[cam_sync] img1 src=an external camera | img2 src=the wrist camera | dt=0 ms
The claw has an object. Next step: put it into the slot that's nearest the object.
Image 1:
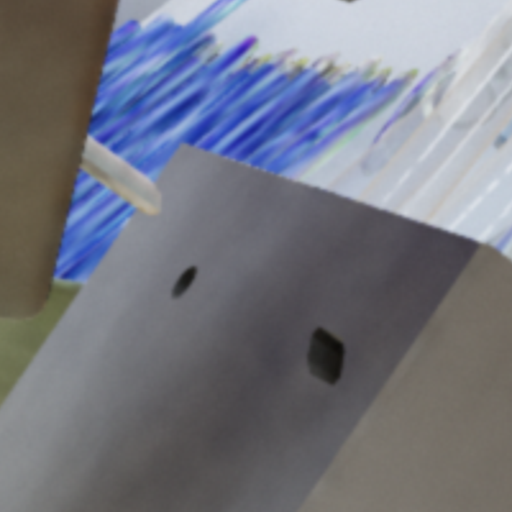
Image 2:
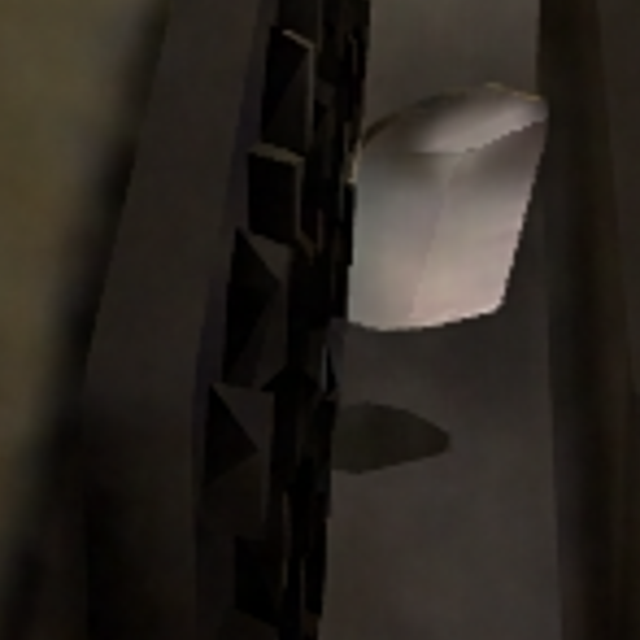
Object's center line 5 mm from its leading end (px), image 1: (95, 160)
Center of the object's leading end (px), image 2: (408, 315)
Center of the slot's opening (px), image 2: (361, 437)
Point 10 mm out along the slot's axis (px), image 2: (385, 342)
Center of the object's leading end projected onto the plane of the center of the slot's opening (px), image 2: (366, 474)
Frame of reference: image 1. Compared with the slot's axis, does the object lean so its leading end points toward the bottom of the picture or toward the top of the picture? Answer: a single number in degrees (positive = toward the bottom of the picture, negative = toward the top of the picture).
0
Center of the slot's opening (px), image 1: (325, 355)
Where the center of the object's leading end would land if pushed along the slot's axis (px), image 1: (340, 335)
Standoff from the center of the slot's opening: 16 mm
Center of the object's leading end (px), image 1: (155, 202)
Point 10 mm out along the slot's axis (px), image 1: (213, 275)
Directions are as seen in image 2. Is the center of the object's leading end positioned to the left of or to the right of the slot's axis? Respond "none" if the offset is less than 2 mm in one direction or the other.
none
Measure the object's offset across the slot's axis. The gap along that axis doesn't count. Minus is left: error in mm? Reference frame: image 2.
1 mm
